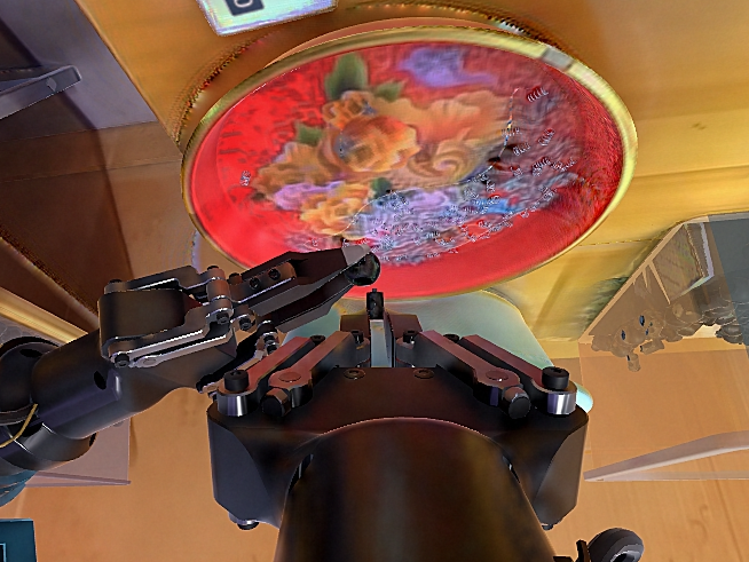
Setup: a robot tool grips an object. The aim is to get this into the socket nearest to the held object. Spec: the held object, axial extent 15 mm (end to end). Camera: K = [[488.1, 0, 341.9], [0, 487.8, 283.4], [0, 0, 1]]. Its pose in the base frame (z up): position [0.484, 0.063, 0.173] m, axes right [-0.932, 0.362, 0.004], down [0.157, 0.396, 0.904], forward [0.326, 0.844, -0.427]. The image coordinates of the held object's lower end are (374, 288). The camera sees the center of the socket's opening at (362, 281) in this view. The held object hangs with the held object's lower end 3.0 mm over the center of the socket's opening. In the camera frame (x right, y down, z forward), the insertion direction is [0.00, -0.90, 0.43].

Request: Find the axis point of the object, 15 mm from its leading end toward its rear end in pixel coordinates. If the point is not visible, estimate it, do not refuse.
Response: (375, 319)
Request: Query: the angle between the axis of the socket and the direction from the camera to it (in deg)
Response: 64°
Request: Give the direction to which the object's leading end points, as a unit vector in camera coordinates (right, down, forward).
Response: [-0.01, -0.99, 0.16]
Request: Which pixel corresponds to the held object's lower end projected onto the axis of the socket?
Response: (362, 286)
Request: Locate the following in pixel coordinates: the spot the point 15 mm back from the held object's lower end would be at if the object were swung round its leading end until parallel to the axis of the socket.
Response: (375, 317)
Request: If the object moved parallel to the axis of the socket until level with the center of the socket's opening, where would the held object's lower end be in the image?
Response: (374, 282)
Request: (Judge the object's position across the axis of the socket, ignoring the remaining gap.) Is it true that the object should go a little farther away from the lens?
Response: No
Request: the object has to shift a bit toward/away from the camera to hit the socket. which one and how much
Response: toward, 2.2 mm
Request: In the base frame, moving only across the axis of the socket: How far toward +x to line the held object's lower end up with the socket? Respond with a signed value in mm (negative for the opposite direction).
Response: 4.8
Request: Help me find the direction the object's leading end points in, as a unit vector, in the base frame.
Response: [-0.09, -0.26, -0.96]
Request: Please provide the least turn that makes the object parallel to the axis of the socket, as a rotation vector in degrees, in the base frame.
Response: [15, -6, 0]
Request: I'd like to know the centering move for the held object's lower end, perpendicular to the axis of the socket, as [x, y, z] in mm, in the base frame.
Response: [4.8, -3.8, 0.0]
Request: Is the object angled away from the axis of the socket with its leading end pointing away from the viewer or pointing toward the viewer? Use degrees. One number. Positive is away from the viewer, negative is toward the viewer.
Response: -16
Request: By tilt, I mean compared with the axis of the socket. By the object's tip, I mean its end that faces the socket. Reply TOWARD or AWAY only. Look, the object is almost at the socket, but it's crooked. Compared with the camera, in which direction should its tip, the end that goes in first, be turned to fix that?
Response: AWAY
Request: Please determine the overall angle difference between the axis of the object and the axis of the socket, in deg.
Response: 16°
